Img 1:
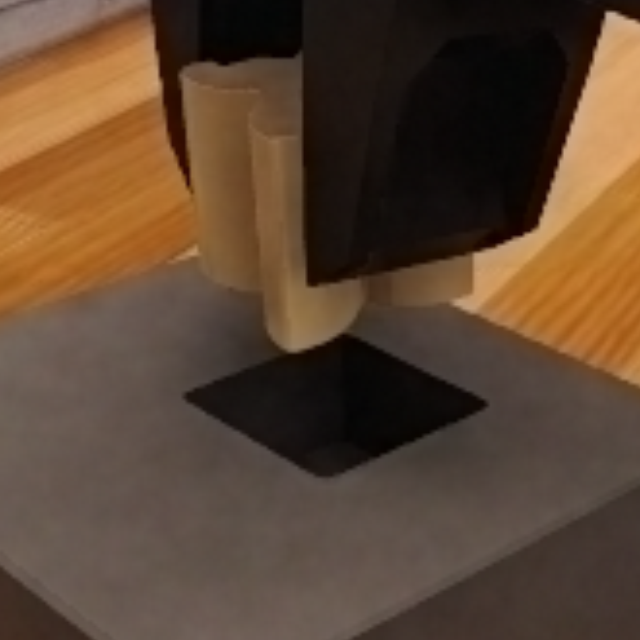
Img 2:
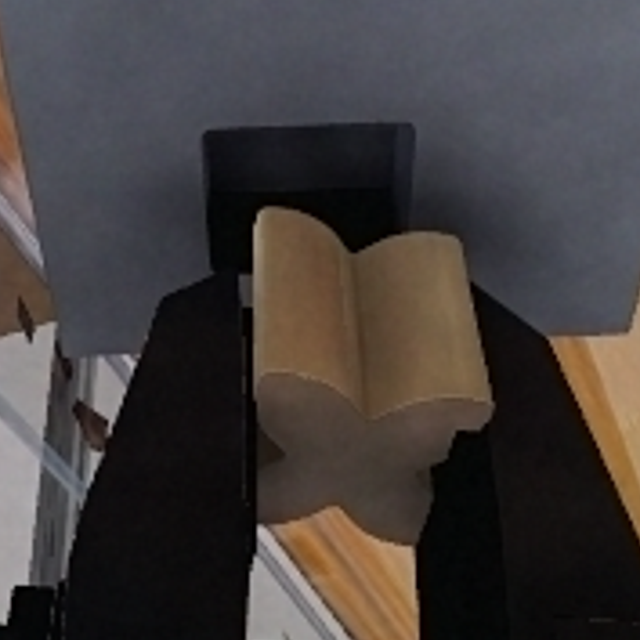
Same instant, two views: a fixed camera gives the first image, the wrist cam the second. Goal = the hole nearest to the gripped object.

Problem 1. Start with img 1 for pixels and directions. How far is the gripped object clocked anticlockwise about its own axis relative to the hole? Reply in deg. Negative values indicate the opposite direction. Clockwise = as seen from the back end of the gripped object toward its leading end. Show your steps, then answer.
Across its leading end, its midline runs from [239, 310] to [424, 252]
Matched to the hole, that would run from [252, 320] to [410, 244]
So it's rolled about 13° clockwise
Answer: -13
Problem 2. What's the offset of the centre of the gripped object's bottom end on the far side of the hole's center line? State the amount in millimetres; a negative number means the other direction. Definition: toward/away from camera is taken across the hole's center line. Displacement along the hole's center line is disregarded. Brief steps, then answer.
Img 1: leading end at [334, 280], hole at [334, 400]
Img 2: leading end at [337, 295], hole at [308, 202]
Let g be the gap along the axis, d the offset away from img 1's camera, and s the offset to the right in img 1
s ≈ -0.1 mm
In img 1 it looks 13.6 mm out along the axis: 0.89 g + 0.46 d = 13.6
In img 2 it looks 2.5 mm across the axis (right is positive): 0.7 d - 0.71 s = 2.5
Solving: g = 13.5 mm, d = 3.5 mm
Answer: +3.5
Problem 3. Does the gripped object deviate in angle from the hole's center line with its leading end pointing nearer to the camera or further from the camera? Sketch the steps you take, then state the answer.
If it were straight, the gripped object would be seen about 66° from end-on
It's seen about 61° from end-on
Its back end leans 66 - 61 = 5° nearer to the camera, so its leading end points further from the camera
Answer: further
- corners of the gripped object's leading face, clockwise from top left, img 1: [195, 268], [374, 214], [480, 294], [287, 357]
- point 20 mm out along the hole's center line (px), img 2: [319, 326]
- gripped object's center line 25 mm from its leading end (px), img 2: [351, 462]
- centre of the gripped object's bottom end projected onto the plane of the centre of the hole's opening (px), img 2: [329, 213]
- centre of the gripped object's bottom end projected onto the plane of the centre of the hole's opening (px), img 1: [333, 386]
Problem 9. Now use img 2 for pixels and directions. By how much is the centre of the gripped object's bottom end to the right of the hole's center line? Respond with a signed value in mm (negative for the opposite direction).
+2.5
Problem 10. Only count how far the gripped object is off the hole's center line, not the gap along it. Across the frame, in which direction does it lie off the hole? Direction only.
right
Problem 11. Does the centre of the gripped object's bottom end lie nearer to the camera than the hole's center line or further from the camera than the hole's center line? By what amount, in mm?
further, 2.4 mm
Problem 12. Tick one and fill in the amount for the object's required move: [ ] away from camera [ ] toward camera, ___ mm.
Toward camera, 2.4 mm
